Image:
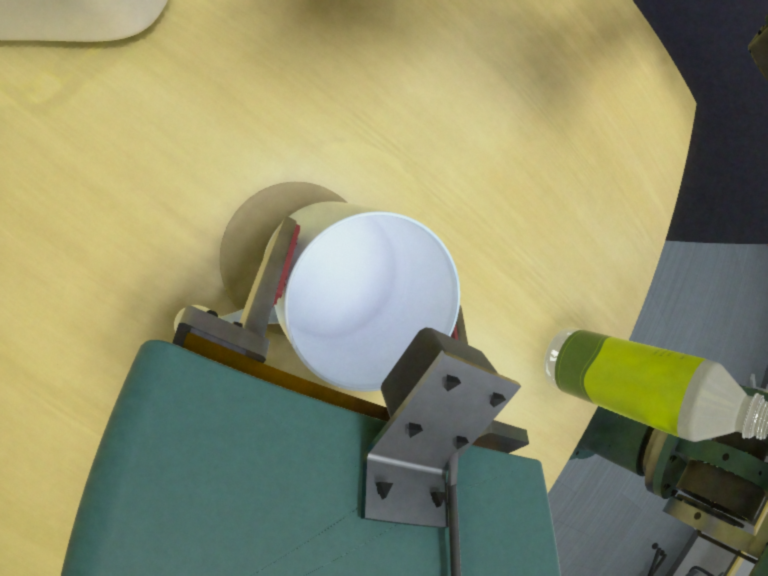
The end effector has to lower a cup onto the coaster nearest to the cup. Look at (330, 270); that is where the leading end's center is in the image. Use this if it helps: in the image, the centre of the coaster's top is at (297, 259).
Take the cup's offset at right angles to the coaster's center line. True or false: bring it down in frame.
False
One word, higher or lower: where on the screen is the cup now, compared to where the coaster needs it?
lower
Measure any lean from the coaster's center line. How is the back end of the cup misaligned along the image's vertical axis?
Tilted down
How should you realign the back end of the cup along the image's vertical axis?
Tilt it up
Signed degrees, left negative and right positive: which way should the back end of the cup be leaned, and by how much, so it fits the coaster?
+3°
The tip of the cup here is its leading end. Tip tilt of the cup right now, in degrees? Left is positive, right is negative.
-3°
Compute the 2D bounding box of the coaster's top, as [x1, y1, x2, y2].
[220, 181, 370, 336]
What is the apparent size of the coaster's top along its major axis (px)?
155 px
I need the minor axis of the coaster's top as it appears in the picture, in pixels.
151 px
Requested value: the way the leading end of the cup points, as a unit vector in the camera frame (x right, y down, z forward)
[-0.34, -0.20, 0.92]
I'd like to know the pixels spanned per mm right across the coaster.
1.5
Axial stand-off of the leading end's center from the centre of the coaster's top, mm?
Hard to tell when looking along the axis: about 3 to 30 mm. A look from the side would help.
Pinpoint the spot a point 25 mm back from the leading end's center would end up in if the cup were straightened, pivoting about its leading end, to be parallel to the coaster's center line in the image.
(342, 273)
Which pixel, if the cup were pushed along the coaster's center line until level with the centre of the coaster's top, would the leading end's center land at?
(325, 269)
